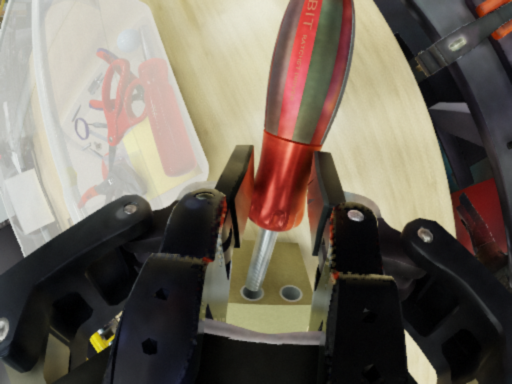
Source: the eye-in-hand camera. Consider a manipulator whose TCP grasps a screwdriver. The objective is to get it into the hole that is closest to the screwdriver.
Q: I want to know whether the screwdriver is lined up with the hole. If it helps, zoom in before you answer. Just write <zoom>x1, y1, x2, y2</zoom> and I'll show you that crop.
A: <zoom>210, 230, 310, 330</zoom>
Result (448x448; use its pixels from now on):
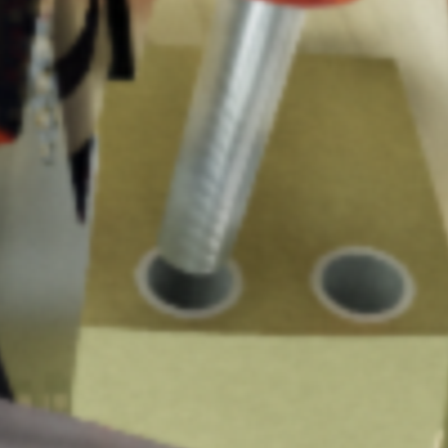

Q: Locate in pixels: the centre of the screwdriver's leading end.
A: (193, 248)

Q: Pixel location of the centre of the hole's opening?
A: (189, 278)

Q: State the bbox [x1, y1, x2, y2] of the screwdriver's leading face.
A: [156, 221, 230, 276]

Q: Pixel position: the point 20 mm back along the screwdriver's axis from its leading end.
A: (222, 144)

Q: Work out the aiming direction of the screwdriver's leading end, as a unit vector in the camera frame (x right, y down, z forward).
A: [-0.19, 0.88, 0.43]

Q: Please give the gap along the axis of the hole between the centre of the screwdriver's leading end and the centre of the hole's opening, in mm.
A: 7.7

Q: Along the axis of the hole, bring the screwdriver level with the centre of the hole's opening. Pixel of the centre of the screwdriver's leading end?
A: (188, 286)

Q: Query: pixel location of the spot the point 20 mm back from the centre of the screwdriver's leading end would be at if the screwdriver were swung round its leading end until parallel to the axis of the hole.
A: (207, 137)

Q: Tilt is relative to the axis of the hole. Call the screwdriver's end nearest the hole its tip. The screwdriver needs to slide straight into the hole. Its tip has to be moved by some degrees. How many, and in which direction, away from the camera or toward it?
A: 3 degrees, toward the camera.

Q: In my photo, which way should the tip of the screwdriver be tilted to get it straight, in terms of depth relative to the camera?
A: Toward the camera

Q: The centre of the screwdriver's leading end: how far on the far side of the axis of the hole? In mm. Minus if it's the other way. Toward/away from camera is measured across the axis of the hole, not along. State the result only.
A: -1.6

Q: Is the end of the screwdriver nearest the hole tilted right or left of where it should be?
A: left

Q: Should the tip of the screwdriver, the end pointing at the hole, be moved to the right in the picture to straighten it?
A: Yes
